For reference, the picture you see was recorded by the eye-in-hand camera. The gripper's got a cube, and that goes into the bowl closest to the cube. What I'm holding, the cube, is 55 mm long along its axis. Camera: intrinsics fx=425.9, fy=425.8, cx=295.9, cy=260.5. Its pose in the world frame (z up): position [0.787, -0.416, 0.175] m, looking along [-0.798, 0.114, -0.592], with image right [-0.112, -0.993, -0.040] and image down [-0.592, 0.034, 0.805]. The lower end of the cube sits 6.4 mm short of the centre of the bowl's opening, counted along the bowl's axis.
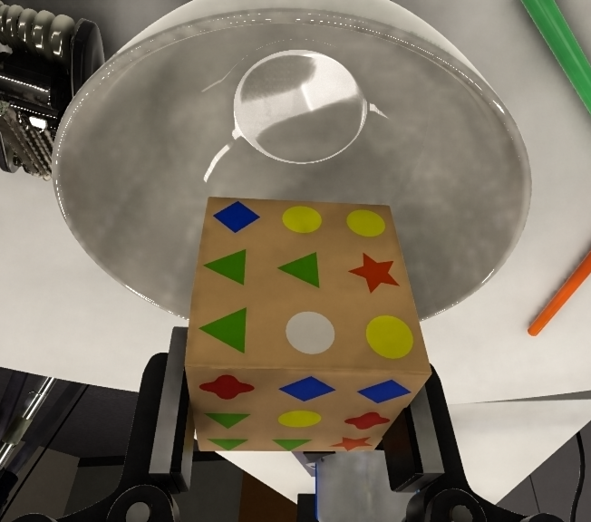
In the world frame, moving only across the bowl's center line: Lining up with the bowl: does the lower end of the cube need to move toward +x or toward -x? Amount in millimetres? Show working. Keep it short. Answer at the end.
Move to the right ≈ -0.3 mm, along [-0.15, -0.99, 0.00]
Move further from the camera ≈ -0.3 mm, along [-0.99, 0.15, 0.00]
x: -0.3 × -0.15 + -0.3 × -0.99 = 0.3 mm
Answer: 0.3 mm +x
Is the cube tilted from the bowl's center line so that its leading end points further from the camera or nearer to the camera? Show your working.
Leading end at [292, 258]
50 mm back along its center line: [298, 400]
If it were straight, that would be at [283, 406]
The difference has a component of 5.4 px nearer to the camera
At about 1.2 px/mm, that's 5.4 / 1.2 = 4.5 mm
Its rear end leans asin(4.5 / 50) = 5° that way, so its leading end points further from the camera
Answer: further
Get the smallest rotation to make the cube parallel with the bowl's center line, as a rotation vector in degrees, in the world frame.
[-5, -4, 0]
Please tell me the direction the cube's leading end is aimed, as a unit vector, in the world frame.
[-0.08, 0.09, -0.99]
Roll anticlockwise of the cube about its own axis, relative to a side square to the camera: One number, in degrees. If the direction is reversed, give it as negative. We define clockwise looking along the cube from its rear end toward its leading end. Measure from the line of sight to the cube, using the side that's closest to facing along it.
-7
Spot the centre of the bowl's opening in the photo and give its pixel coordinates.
[292, 243]
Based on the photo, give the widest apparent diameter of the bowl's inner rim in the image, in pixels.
456
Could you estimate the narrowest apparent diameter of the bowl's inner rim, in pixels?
310
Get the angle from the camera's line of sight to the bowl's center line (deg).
51
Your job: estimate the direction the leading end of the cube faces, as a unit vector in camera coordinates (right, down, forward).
[-0.04, -0.75, 0.66]
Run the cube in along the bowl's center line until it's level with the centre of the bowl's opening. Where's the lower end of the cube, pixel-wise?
[293, 244]
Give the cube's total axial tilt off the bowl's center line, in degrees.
7
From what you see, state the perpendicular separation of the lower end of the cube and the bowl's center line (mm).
0.5
